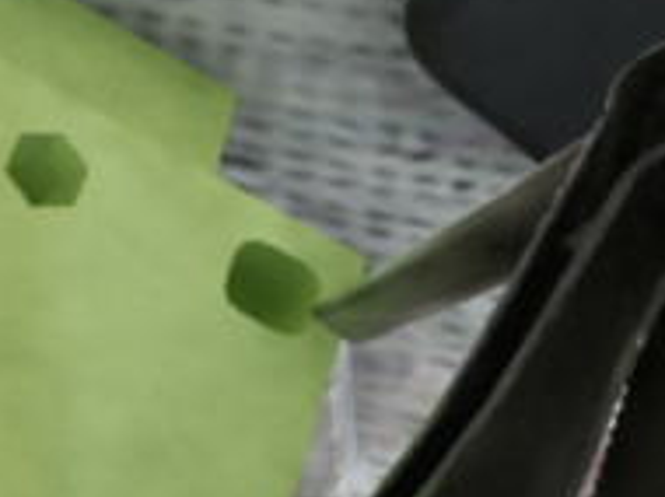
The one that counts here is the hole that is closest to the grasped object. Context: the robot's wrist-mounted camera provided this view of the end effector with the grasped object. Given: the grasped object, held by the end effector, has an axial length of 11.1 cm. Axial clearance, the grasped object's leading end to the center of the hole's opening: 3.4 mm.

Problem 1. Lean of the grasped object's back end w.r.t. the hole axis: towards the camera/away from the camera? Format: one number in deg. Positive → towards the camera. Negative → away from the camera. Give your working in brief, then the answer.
If it were straight, the grasped object would be seen about 35° from end-on
It's seen about 49° from end-on
Its back end leans 49 - 35 = 14° away from the camera, so its leading end points towards the camera
Final answer: -14
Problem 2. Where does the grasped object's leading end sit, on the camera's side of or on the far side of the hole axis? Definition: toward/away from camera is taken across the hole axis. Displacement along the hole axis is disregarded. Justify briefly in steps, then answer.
Leading end at (336, 325), hole at (273, 287)
Gap along the axis ≈ 3.4 mm
Pushed straight in, it lands at (315, 336)
Its miss has a component of 14.5 px away from the camera
Scale that way ≈ 10.04 px/mm
Offset = 14.5 / 10.04 = 1.4 mm
Final answer: Far side
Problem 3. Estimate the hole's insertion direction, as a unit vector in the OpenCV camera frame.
[-0.66, 0.33, 0.67]
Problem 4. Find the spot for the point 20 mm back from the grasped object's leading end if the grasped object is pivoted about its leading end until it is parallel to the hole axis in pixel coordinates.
(473, 257)
